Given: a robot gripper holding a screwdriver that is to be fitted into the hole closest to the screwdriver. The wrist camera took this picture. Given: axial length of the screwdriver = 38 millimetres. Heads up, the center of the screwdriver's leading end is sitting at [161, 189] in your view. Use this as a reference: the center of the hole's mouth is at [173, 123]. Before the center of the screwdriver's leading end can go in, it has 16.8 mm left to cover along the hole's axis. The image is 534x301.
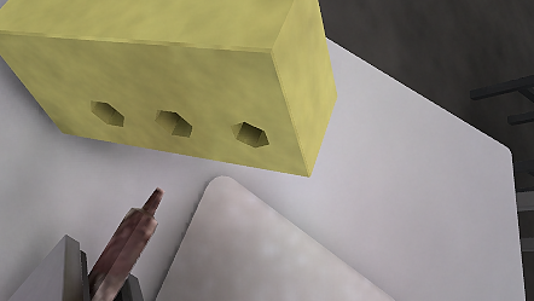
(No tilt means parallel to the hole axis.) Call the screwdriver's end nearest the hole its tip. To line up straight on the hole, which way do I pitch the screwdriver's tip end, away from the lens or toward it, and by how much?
Away from the lens, 14.1°
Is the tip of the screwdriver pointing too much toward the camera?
Yes
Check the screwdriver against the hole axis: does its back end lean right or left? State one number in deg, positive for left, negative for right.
4.0
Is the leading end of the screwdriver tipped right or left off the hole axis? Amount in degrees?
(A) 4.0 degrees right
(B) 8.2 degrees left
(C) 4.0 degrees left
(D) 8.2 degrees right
A
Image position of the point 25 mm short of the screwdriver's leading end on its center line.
[100, 289]
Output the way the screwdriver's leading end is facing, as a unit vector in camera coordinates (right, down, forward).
[0.49, -0.80, 0.35]
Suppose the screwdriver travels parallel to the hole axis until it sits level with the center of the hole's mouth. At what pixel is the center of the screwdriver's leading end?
[190, 132]
